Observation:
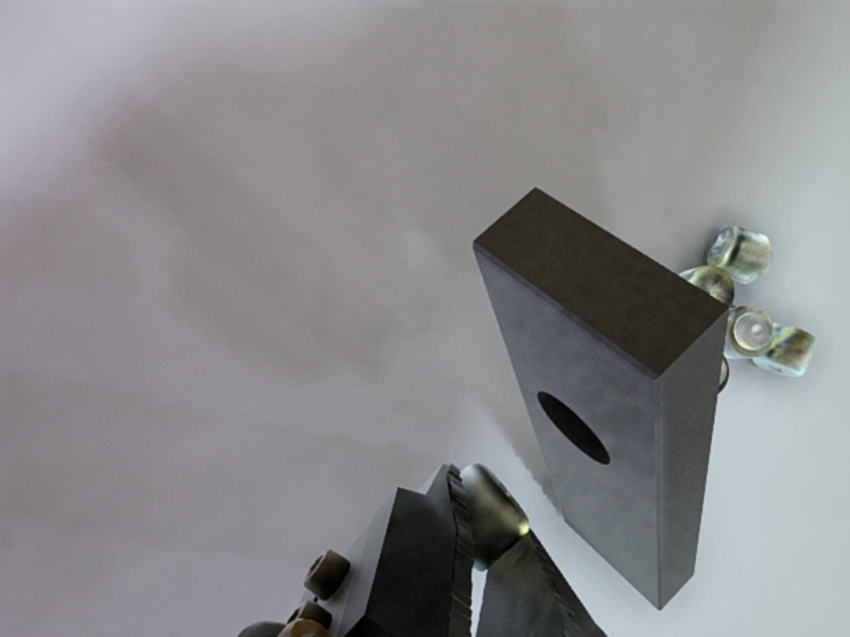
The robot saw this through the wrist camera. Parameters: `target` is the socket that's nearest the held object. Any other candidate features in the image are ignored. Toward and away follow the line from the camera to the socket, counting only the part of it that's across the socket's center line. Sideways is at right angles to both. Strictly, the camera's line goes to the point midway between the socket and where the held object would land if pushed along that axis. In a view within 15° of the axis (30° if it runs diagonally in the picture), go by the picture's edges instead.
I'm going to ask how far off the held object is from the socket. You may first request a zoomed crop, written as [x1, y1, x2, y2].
[440, 360, 650, 570]
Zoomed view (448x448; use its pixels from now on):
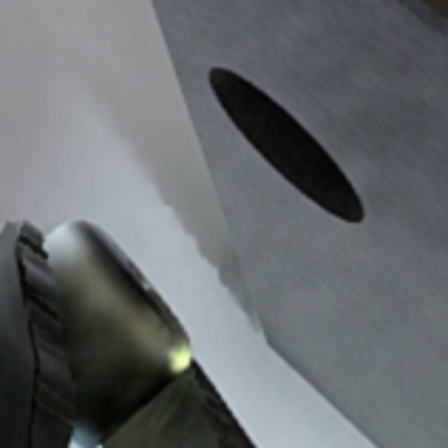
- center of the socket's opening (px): (284, 145)
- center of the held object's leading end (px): (143, 279)
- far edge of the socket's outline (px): (267, 161)
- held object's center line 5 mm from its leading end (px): (94, 320)
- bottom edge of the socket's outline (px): (361, 222)
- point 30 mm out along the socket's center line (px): (18, 402)
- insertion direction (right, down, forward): [0.74, -0.65, 0.20]
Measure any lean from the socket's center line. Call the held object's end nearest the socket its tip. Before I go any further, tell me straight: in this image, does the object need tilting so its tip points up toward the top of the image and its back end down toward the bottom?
Yes
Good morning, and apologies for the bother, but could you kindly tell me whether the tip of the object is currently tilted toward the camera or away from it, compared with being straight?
Toward
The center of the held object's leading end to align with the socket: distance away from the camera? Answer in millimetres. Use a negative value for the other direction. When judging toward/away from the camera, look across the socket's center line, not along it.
3
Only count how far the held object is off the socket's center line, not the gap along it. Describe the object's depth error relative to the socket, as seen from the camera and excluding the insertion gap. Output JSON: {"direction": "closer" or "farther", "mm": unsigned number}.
{"direction": "closer", "mm": 3}
